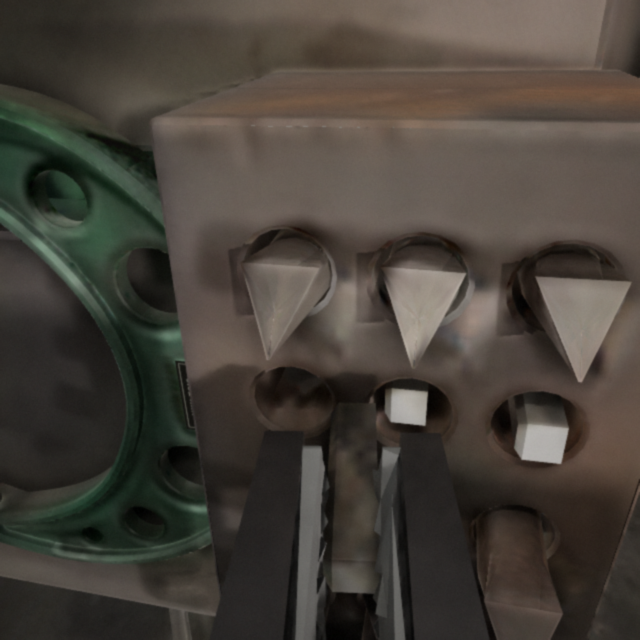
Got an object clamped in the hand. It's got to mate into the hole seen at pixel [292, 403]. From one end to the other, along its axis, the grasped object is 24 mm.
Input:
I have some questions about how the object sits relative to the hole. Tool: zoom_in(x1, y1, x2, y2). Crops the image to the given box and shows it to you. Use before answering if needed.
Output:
zoom_in(180, 310, 510, 640)
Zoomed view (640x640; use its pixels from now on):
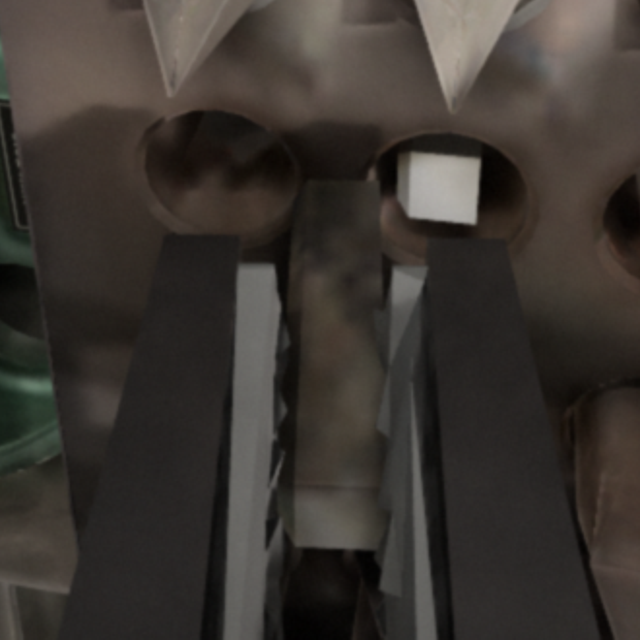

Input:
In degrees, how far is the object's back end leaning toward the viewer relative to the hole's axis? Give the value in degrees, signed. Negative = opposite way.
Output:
-3

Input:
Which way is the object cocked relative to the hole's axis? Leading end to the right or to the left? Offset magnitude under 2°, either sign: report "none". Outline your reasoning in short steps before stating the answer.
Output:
Leading end at (336, 211)
20 mm back along its center line: (332, 459)
If it were straight, that would be at (280, 431)
The difference has a component of 60.1 px to the right
At about 17.75 px/mm, that's 60.1 / 17.75 = 3.4 mm
Its back end leans asin(3.4 / 20) = 10° that way, so its leading end points to the left
=> left

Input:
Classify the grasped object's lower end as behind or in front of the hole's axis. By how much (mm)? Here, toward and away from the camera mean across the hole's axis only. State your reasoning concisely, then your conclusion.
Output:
Leading end at (336, 211), hole at (217, 180)
Gap along the axis ≈ 2.1 mm
Pushed straight in, it lands at (340, 192)
Its miss has a component of 28.2 px toward the viewer
Scale that way ≈ 10.59 px/mm
Offset = 28.2 / 10.59 = 2.7 mm
=> in front, 2.7 mm

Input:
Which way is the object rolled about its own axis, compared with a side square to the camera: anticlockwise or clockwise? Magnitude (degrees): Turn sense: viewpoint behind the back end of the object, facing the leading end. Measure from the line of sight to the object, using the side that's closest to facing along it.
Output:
0°

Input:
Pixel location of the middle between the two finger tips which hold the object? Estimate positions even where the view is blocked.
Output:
(334, 336)

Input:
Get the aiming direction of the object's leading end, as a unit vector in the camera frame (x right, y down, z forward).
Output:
[0.06, -0.57, 0.82]
